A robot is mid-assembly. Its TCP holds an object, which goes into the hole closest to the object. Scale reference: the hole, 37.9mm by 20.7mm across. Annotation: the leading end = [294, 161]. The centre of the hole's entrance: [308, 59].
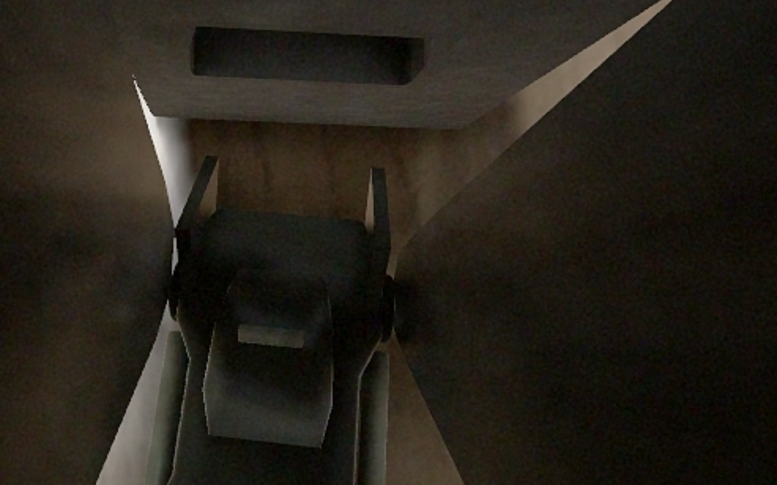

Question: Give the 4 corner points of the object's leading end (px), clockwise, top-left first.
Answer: [204, 153], [385, 166], [384, 168], [206, 155]

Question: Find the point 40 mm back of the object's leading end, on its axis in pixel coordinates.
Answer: [268, 409]

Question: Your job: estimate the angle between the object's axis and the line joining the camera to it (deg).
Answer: 70°

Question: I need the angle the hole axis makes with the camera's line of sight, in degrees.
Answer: 69°

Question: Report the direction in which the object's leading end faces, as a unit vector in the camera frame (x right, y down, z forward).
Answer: [0.10, -0.94, 0.33]

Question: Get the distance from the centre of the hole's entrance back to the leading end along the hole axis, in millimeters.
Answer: 14.1 mm

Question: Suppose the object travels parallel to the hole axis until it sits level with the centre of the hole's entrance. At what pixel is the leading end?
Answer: [295, 82]

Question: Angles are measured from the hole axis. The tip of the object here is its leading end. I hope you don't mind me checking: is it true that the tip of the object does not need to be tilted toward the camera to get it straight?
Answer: No

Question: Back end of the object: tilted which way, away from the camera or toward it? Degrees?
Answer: Toward the camera, 9°

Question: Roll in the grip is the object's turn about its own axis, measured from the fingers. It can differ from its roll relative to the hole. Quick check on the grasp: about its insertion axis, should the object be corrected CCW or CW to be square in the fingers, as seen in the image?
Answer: CW

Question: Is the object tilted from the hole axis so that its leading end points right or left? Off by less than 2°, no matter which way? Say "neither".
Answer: right

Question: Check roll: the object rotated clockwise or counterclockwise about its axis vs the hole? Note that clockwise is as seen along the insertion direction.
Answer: counterclockwise

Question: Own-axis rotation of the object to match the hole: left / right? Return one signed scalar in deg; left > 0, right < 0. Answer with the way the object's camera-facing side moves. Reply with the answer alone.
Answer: -9

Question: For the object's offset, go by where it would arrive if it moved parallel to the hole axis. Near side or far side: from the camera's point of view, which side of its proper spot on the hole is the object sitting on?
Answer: Far side

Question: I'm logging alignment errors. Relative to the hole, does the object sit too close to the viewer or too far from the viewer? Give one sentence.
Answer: It sits too far from the viewer.

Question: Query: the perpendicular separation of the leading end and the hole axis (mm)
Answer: 11.5 mm
